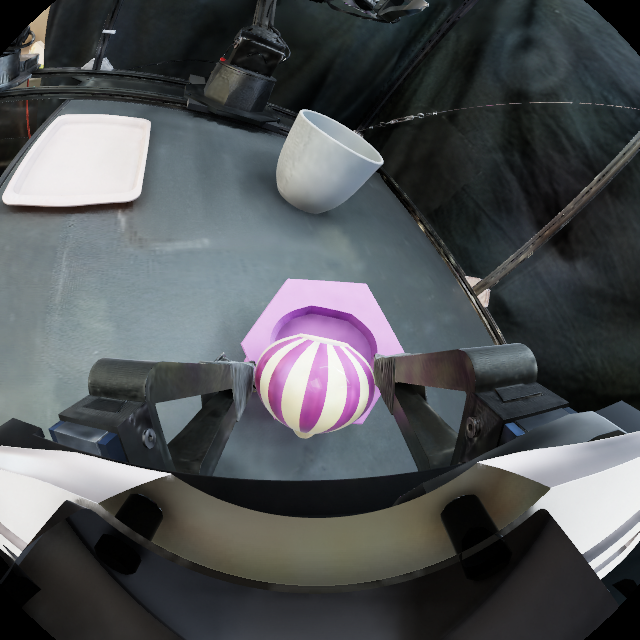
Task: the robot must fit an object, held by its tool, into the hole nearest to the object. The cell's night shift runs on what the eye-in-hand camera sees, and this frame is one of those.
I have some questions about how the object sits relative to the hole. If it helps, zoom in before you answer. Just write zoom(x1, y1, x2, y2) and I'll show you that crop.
zoom(210, 230, 490, 510)
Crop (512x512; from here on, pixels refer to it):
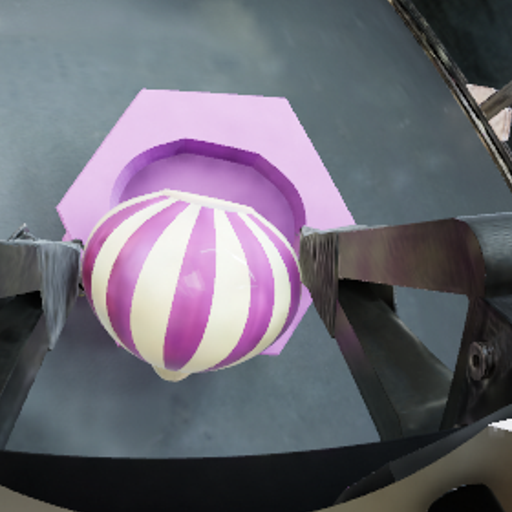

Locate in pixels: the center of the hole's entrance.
[207, 218]

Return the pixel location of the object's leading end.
[191, 278]

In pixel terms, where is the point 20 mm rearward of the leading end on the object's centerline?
[190, 301]

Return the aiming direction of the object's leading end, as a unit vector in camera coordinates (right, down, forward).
[-0.01, -0.04, 1.00]

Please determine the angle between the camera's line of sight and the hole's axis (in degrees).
8.6 degrees

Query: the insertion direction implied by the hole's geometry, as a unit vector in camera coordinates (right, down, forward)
[-0.03, 0.24, 0.97]

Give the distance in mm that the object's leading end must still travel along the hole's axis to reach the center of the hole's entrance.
Can't tell exactly from nearly end-on: about 10 to 28 mm. A side view would settle it.

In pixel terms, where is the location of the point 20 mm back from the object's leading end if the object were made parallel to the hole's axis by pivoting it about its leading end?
[192, 275]

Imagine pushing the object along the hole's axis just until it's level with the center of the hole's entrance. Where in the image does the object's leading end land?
[190, 280]

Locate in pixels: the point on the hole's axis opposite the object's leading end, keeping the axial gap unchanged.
[211, 206]

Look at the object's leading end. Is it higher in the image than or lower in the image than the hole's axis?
Lower

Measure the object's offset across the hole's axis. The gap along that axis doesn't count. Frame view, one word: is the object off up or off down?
down

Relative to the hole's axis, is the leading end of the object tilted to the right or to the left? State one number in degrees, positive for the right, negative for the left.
0.9

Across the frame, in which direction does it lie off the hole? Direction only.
left

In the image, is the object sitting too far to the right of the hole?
No

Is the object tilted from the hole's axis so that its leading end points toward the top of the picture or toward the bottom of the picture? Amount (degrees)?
Up, 16.7 degrees

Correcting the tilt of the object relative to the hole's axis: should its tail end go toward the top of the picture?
Yes
